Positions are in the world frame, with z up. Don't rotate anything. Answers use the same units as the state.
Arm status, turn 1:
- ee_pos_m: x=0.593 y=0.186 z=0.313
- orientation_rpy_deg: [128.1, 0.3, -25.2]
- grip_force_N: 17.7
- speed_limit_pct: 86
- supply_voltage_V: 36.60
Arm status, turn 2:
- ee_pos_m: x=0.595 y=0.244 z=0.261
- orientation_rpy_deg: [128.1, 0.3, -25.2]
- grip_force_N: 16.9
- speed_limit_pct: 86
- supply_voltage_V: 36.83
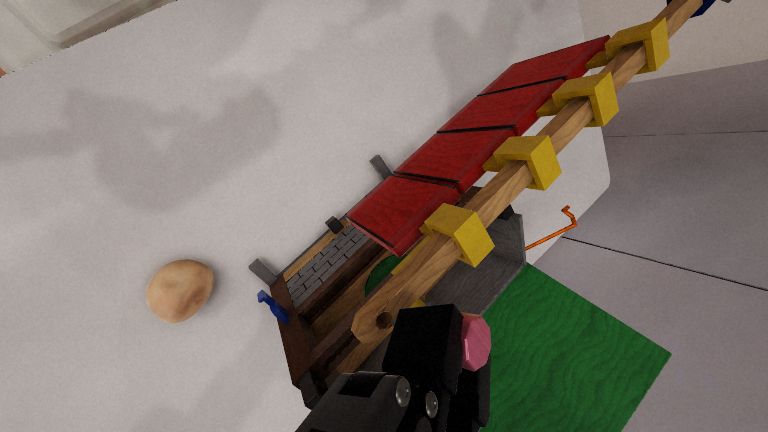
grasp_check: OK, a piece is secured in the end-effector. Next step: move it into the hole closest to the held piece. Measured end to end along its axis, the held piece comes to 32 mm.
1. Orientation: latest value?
[128.1, 0.3, -25.2]

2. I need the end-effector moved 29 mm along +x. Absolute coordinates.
x=0.624 y=0.244 z=0.261

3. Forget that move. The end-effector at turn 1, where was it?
x=0.593 y=0.186 z=0.313
